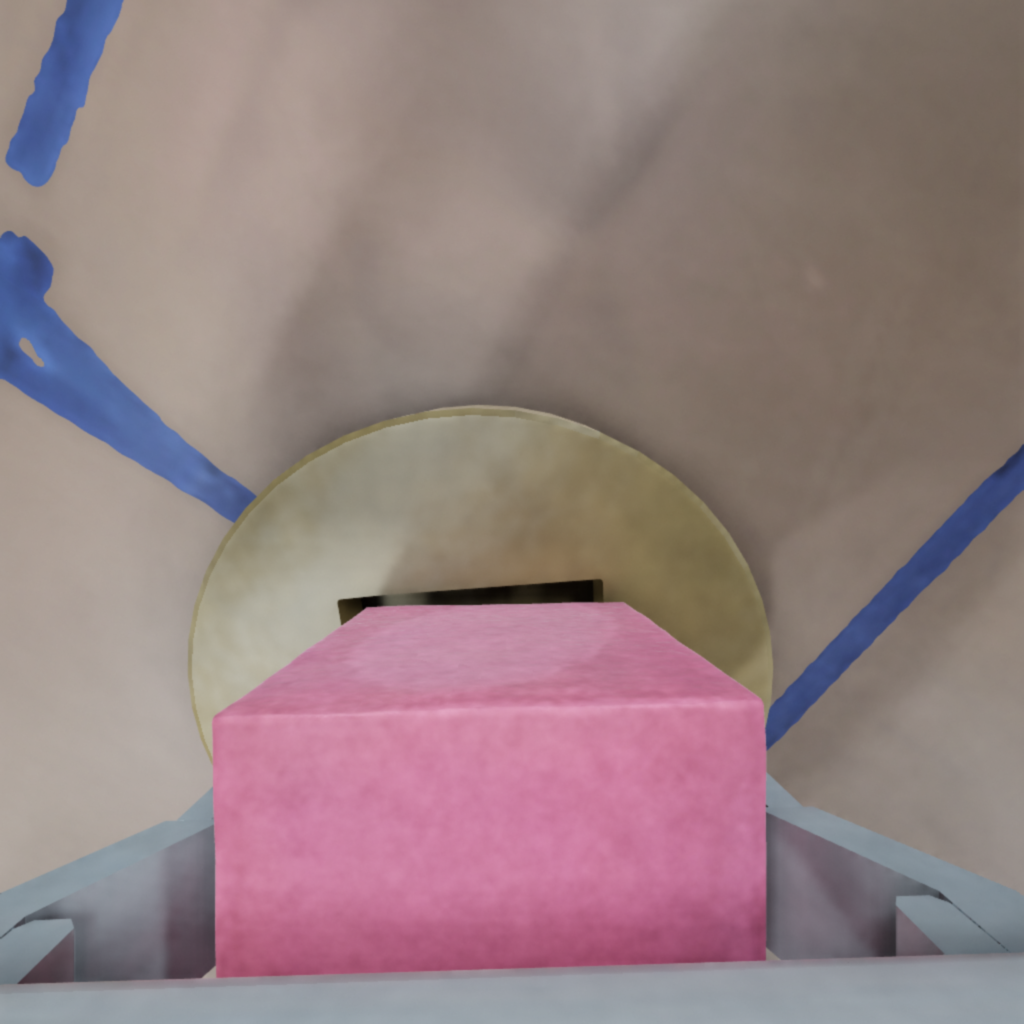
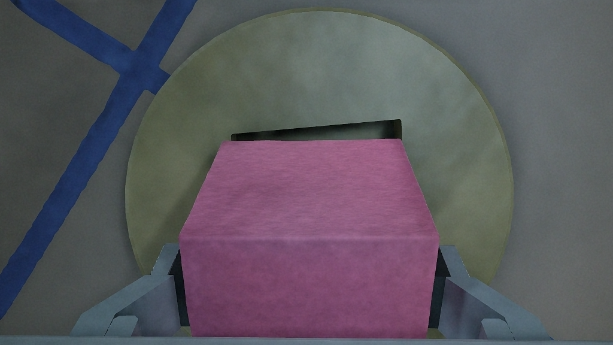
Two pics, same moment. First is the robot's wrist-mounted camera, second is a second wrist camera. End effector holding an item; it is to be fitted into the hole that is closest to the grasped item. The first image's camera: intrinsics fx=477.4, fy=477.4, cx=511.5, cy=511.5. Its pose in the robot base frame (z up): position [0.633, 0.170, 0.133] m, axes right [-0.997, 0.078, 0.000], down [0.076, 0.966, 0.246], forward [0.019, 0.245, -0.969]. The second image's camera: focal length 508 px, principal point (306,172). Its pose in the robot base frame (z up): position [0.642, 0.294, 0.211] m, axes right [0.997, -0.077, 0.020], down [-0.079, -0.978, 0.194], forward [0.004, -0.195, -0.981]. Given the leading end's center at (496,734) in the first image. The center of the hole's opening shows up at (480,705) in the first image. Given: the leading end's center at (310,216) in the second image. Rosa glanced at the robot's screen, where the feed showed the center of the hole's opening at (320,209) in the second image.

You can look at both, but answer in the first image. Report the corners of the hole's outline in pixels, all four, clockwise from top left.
(334,598), (602,578), (610,800), (374,815)
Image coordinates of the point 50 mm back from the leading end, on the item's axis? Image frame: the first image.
(493,923)
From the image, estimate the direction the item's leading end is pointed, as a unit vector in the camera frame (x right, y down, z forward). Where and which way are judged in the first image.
[-0.02, 0.01, 1.00]
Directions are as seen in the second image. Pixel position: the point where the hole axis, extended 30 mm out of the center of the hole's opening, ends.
(325,235)
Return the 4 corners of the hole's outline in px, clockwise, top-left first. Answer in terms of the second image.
(227,132), (401,119), (407,282), (245,295)
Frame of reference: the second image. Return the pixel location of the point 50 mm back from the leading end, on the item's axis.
(310,316)
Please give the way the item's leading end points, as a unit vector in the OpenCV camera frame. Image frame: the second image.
[0.01, -0.44, 0.90]
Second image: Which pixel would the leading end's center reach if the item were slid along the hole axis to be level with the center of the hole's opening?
(309,209)
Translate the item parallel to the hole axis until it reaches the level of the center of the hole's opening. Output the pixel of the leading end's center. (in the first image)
(498,706)
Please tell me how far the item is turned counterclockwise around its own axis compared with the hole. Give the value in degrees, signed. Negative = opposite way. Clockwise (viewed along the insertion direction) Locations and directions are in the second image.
-4
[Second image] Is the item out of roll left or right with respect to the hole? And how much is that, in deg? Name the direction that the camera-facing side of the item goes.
Right, 4 deg
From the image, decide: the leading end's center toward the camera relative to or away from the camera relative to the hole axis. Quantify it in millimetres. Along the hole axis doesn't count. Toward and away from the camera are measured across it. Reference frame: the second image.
Toward, 0.8 mm
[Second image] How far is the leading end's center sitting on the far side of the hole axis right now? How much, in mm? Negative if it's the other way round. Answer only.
-0.8
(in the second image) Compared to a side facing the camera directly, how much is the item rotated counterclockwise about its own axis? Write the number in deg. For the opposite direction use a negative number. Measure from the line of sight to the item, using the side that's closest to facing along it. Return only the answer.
0
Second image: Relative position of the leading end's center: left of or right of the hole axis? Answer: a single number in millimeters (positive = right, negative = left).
-4.2
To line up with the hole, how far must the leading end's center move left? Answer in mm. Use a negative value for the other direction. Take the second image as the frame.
-4.2
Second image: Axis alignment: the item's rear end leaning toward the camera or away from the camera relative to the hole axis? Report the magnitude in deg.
Away, 14 deg
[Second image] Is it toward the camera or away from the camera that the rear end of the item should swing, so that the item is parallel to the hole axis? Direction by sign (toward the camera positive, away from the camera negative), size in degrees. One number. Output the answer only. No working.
+14
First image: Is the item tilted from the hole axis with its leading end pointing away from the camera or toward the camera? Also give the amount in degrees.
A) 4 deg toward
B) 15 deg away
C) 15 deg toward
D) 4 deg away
B
